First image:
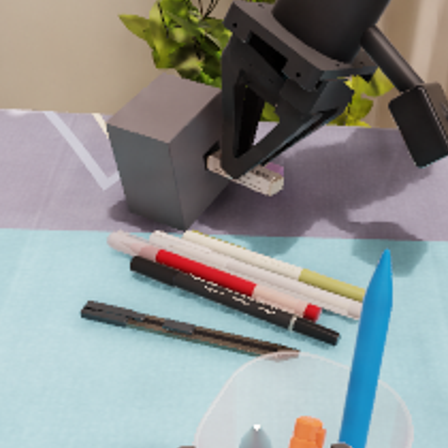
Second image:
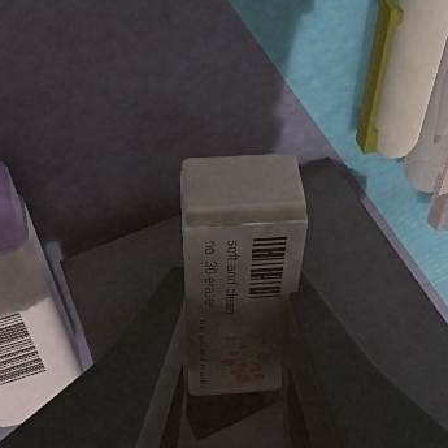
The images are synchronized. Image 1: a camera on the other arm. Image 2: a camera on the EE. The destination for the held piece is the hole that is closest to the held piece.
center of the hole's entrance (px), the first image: (211, 155)
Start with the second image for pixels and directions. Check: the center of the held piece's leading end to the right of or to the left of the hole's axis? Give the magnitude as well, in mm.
0 mm
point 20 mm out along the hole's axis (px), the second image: (233, 332)
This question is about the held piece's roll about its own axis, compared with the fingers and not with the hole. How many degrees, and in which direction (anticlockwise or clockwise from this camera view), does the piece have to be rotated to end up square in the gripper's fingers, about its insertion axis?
6°, clockwise
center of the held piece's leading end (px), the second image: (233, 368)
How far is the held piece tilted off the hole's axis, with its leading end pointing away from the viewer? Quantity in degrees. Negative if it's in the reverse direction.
-5
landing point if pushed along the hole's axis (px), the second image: (233, 371)
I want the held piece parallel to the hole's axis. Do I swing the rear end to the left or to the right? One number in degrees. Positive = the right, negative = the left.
0
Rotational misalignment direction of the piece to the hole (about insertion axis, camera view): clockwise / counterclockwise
clockwise
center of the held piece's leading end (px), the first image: (213, 158)
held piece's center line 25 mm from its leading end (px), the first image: (244, 172)
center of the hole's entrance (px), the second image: (231, 380)
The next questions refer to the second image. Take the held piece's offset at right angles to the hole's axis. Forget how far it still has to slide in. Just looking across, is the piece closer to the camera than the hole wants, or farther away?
farther away
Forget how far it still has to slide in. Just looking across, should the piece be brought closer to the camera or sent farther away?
closer
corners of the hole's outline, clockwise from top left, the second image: (167, 369), (263, 325), (298, 392), (196, 442)
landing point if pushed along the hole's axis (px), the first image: (211, 157)
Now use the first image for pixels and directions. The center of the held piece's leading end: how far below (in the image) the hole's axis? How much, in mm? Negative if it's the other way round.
2
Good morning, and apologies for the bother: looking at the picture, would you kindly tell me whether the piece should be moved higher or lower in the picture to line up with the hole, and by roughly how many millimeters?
Higher, by 2 mm
